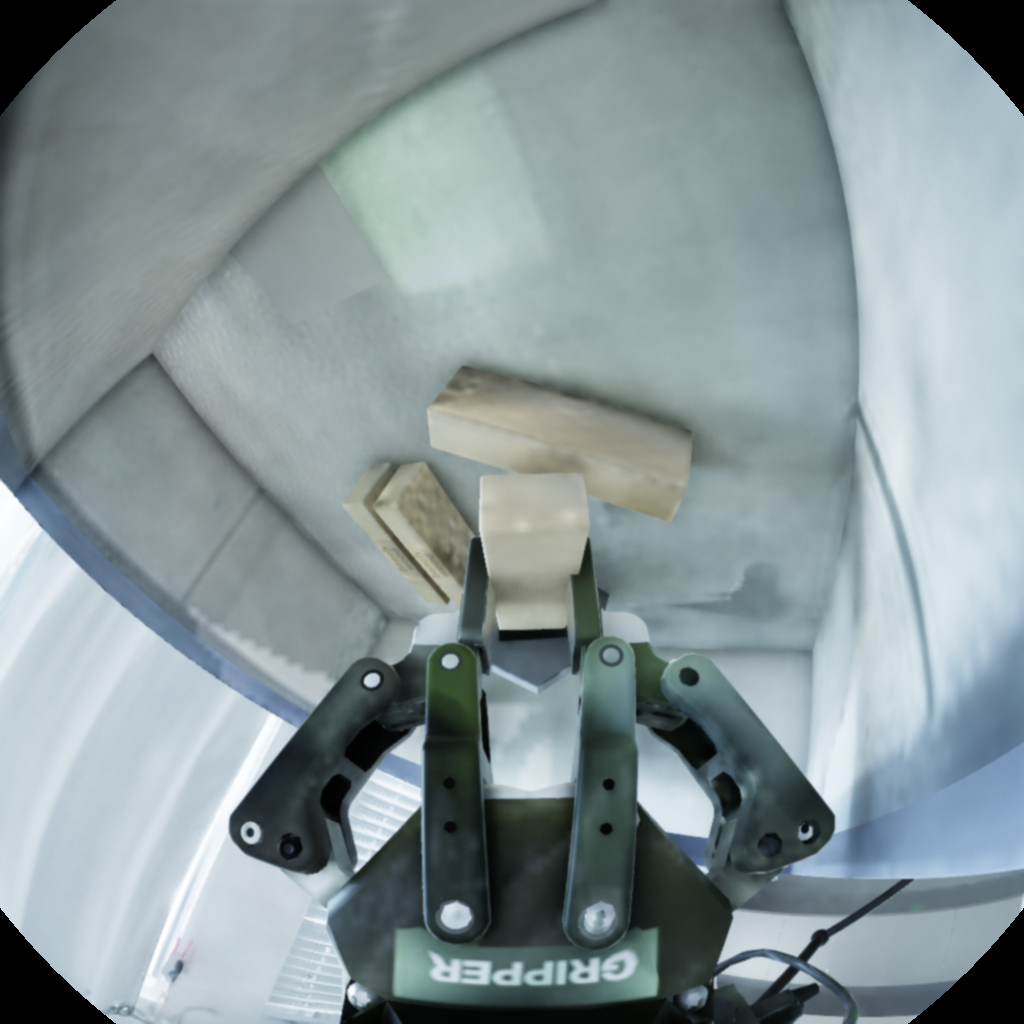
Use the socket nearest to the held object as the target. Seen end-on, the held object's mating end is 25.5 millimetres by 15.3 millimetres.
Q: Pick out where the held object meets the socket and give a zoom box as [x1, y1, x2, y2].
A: [400, 440, 660, 700]
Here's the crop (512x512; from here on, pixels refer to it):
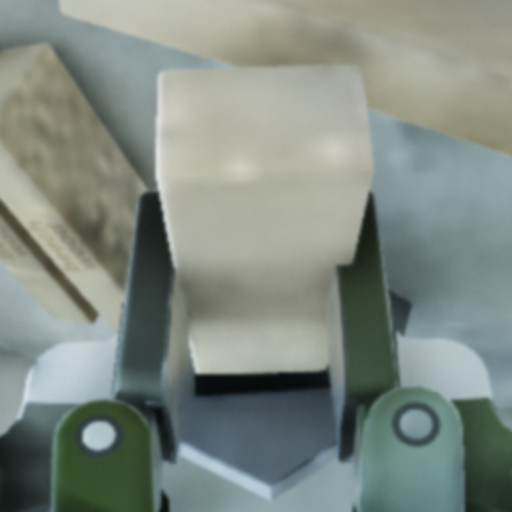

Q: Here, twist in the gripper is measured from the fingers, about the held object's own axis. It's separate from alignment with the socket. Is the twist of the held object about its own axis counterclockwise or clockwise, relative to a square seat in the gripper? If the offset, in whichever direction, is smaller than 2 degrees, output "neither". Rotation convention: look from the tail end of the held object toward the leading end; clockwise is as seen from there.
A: neither

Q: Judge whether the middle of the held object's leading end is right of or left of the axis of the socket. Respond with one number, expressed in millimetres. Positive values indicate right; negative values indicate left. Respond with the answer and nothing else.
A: -0.3

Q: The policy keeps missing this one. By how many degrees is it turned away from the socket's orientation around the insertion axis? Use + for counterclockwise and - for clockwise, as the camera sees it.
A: -2°

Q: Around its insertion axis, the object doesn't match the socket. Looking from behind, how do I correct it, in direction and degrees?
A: Counter-clockwise by 2°

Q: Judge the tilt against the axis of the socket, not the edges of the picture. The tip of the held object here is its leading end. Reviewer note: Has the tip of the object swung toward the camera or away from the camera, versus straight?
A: The tip has swung 4° toward the camera.

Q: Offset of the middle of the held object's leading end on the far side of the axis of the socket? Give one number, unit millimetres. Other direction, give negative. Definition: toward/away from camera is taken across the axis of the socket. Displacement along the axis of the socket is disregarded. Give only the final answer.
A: -0.4
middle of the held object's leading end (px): [259, 336]
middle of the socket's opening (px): [261, 341]
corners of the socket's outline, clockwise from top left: [182, 297], [334, 287], [343, 386], [185, 396]
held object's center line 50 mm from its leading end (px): [253, 218]
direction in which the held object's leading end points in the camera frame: [0.06, 0.53, 0.85]
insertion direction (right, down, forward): [0.06, 0.47, 0.88]
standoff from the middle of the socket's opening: 5.3 mm
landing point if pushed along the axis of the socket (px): [260, 343]
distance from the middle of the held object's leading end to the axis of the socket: 0.5 mm
